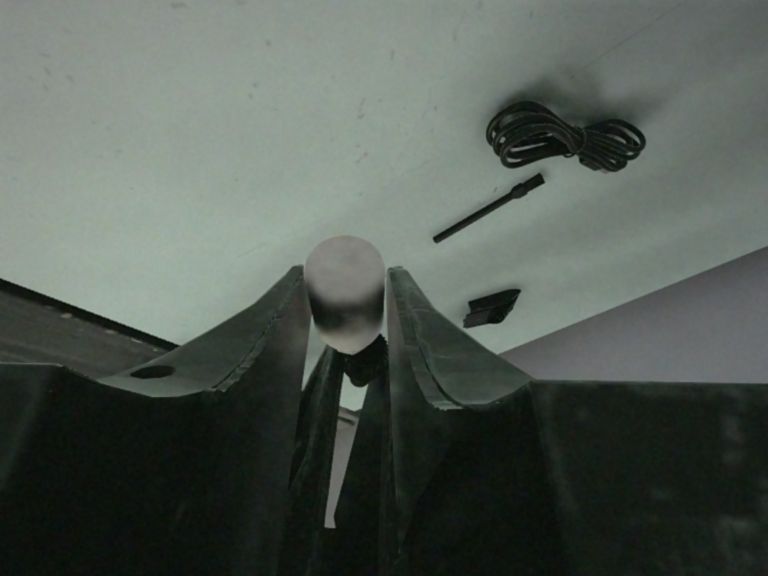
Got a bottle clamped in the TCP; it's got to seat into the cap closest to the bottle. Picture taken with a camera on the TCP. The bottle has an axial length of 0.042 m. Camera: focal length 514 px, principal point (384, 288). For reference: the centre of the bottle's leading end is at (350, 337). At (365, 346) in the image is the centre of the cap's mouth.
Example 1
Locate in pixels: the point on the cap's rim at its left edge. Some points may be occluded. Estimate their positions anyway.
(345, 343)
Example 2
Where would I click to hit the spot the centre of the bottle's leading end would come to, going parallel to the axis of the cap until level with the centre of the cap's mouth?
(348, 351)
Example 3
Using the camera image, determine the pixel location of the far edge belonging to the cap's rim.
(368, 329)
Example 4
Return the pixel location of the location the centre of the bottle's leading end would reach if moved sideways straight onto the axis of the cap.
(368, 331)
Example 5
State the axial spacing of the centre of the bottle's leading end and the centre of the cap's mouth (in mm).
9.4
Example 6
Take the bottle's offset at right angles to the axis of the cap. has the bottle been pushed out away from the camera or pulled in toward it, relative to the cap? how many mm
pulled in toward the camera, 2.9 mm
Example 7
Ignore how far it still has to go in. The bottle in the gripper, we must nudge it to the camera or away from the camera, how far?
Away from the camera, 2.9 mm.
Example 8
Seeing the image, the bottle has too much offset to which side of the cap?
The left
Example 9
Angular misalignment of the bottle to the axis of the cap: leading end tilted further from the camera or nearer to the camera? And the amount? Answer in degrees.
7° further
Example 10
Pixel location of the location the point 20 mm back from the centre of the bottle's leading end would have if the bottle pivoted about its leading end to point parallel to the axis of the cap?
(355, 300)
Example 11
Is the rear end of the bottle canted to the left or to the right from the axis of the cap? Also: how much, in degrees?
5° left
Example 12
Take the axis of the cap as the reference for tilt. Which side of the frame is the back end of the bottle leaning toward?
Left
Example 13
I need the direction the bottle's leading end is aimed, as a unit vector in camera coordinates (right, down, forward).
[-0.02, 0.50, 0.87]
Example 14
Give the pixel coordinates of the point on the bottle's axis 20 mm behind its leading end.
(347, 306)
